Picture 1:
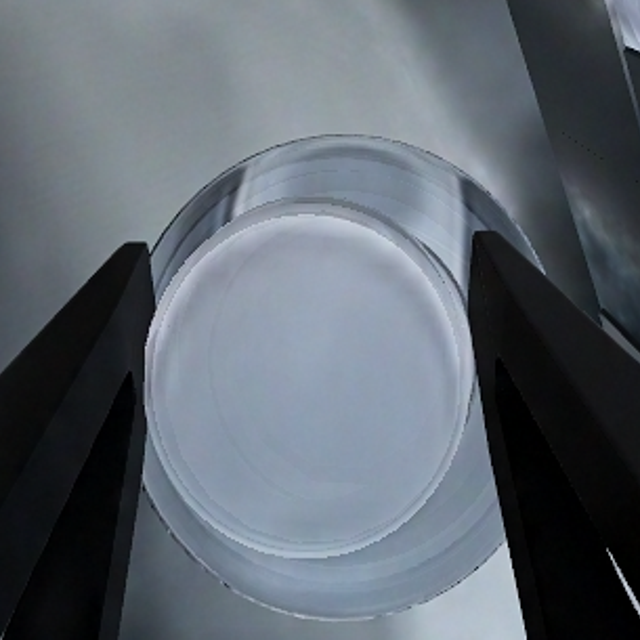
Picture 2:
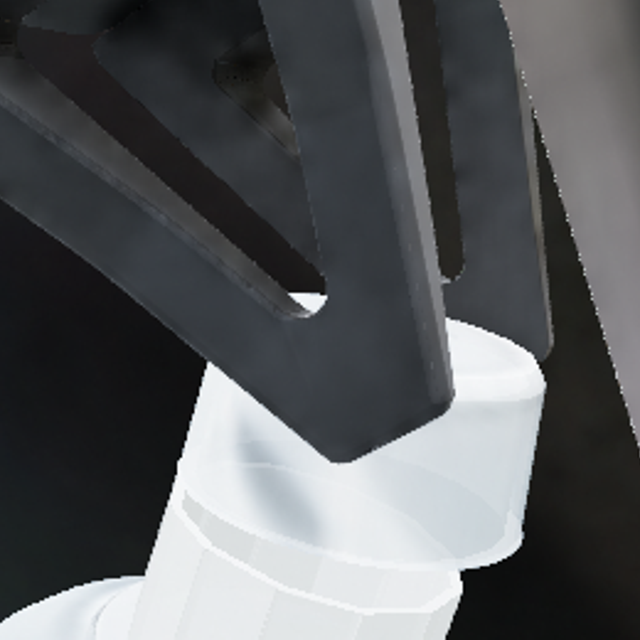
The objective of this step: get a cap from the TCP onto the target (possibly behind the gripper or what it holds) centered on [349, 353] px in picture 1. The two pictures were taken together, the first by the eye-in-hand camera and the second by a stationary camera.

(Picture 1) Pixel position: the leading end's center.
[311, 348]
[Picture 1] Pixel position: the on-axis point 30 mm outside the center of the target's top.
[362, 354]
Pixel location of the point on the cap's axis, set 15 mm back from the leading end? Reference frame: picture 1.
[314, 365]
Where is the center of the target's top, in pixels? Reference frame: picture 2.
[318, 530]
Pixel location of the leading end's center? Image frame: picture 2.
[351, 494]
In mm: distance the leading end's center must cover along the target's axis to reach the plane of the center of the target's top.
3.7 mm
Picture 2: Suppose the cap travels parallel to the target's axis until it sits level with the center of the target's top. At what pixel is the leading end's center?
[341, 522]
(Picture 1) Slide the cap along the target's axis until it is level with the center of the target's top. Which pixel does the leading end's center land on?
[311, 348]
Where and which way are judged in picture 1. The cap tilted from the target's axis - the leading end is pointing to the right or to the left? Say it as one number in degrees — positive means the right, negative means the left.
-1
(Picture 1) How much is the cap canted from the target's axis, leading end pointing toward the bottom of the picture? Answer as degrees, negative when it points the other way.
-8
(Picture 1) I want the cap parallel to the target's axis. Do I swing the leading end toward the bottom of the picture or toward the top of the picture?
down
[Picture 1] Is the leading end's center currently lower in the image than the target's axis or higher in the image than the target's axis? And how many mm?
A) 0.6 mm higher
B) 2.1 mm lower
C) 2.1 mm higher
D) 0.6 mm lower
A
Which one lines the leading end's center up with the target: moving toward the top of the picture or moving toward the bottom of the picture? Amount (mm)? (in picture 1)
0.6 mm down
